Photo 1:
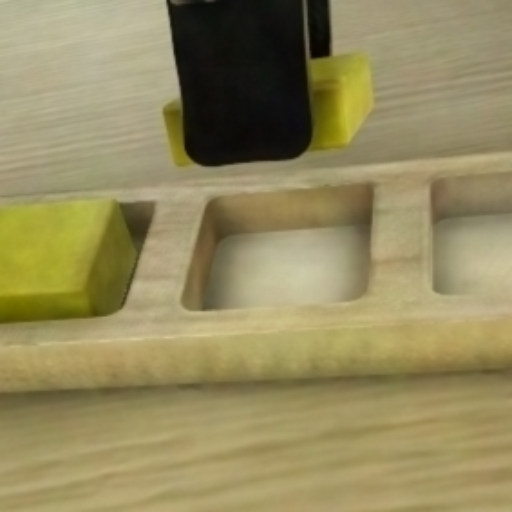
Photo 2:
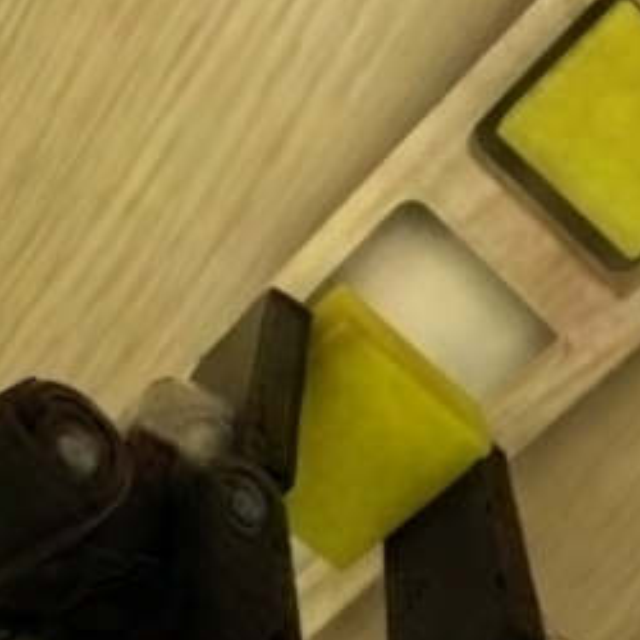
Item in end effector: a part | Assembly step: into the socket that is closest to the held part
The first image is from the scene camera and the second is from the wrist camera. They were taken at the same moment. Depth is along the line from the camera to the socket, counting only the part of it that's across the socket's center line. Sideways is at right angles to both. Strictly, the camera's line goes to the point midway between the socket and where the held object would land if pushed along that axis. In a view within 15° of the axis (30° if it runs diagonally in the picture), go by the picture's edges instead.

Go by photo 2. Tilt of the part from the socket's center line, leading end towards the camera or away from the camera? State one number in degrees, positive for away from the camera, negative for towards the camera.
-4

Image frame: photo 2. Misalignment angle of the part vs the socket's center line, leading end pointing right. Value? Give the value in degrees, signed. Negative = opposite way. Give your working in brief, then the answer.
Leading end at [340, 407]
10 mm back along its center line: [342, 451]
If it were straight, that would be at [322, 437]
The difference has a component of 23.5 px right
At about 7.06 px/mm, that's 23.5 / 7.06 = 3.3 mm
Its rear end leans asin(3.3 / 10) = 19° that way, so its leading end points left
Final answer: -19

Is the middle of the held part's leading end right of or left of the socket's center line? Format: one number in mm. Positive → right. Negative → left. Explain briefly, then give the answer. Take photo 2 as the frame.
Leading end at [340, 407], socket at [417, 339]
Gap along the axis ≈ 28.7 mm
Pushed straight in, it lands at [378, 339]
Its miss has a component of 35.0 px left
Scale that way ≈ 5.54 px/mm
Offset = 35.0 / 5.54 = 6.3 mm
Final answer: -6.3

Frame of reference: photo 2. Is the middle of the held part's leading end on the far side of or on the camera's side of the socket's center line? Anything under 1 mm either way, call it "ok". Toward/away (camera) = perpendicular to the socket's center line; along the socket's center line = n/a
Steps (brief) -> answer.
Photo 2: leading end at [340, 407], socket at [417, 339]
Photo 1: leading end at [279, 136], socket at [280, 243]
Let g be the gap along the axis, d the offset away from photo 2's camera, and s the offset to the right in photo 2
s ≈ -6.3 mm
In photo 2 it looks 14.4 mm out along the axis: 0.39 g + 0.92 d + 0.04 s = 14.4
In photo 1 it looks 19.1 mm out along the axis: 0.79 g + 0.04 d + 0.61 s = 19.1
Solving: g = 28.9 mm, d = 3.7 mm
Final answer: far side

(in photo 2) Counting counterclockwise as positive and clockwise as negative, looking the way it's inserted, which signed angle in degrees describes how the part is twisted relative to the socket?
-4°
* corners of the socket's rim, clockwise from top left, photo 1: [207, 194], [375, 181], [367, 301], [176, 312]
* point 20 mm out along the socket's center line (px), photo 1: [263, 163]
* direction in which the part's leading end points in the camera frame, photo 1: [0.17, 0.88, 0.45]
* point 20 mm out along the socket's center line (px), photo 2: [397, 385]
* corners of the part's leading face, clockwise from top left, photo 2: [195, 409], [341, 278], [483, 405], [338, 524]
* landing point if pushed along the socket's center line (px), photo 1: [303, 256]
